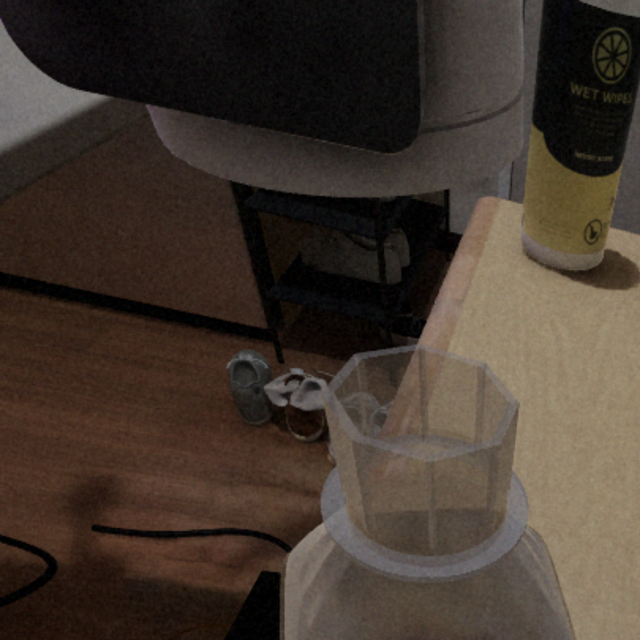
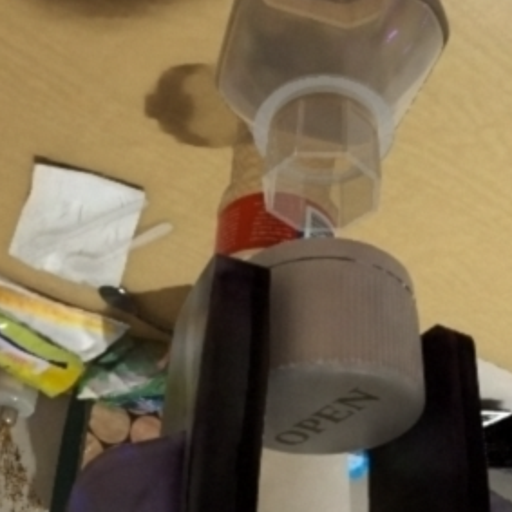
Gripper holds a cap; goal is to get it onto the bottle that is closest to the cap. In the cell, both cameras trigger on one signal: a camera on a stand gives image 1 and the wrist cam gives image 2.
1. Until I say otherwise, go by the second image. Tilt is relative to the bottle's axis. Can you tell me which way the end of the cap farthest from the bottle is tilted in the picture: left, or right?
Right
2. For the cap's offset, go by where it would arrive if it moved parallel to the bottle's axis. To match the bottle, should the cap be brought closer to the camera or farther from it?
Farther
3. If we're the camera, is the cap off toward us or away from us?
toward us
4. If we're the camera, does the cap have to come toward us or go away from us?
away from us
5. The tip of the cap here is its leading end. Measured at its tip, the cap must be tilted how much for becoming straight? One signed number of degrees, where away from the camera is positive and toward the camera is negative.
-6°
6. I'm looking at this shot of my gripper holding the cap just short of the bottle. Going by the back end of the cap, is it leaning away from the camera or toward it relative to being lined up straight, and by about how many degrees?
Toward the camera, 6°
